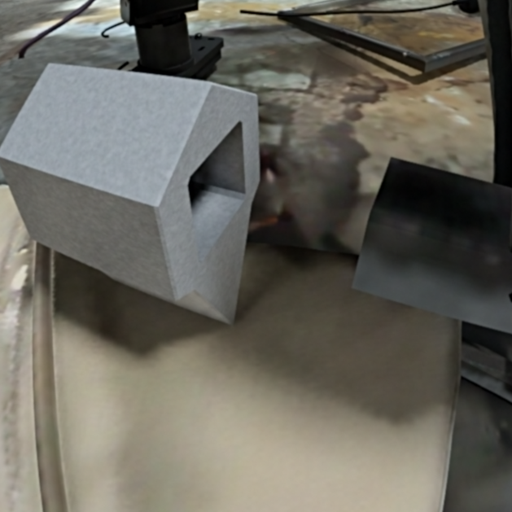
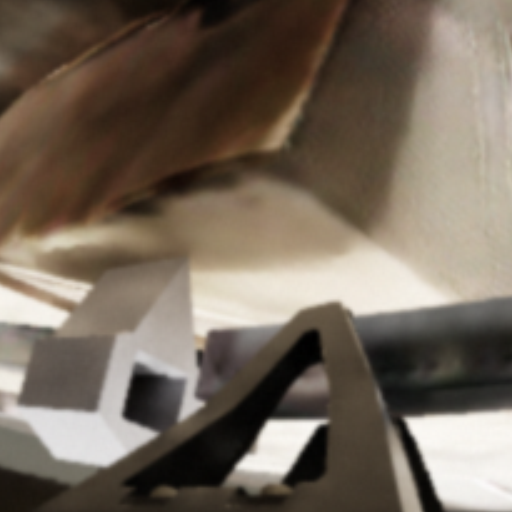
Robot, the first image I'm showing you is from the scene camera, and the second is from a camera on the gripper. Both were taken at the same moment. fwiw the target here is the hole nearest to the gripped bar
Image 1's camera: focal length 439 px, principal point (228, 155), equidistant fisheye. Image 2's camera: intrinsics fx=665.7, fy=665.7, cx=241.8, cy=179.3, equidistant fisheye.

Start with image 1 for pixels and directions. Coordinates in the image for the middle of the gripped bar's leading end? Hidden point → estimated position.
(372, 221)
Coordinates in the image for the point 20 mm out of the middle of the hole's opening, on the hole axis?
(316, 213)
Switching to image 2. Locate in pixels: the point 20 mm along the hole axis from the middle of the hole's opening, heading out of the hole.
(206, 395)
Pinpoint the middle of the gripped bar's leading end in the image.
(224, 376)
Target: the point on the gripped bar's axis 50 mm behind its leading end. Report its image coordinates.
(400, 366)
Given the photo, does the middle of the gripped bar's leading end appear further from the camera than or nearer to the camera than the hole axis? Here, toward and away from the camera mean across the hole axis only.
Nearer
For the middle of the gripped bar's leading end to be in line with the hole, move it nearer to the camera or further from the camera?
Further
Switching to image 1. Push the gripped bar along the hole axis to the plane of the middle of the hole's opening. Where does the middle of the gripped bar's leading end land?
(233, 189)
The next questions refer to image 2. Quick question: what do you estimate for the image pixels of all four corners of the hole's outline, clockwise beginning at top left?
(137, 349), (188, 374), (174, 439), (120, 418)
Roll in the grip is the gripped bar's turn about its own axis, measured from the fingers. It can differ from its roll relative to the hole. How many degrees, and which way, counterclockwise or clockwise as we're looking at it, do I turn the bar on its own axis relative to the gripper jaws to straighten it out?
21 degrees clockwise
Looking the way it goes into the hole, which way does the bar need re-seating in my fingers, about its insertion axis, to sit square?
Clockwise
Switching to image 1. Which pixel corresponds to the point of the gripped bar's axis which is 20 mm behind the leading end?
(467, 247)
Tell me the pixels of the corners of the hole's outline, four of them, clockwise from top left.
(241, 117), (245, 197), (199, 265), (186, 180)
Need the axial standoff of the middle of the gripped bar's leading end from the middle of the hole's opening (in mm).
30.5 mm
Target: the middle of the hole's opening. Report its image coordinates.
(221, 190)
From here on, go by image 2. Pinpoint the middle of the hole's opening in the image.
(156, 395)
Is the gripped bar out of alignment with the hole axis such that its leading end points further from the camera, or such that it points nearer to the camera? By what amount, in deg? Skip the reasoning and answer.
Nearer, 3°
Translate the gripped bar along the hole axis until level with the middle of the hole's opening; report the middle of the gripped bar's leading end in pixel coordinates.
(146, 377)
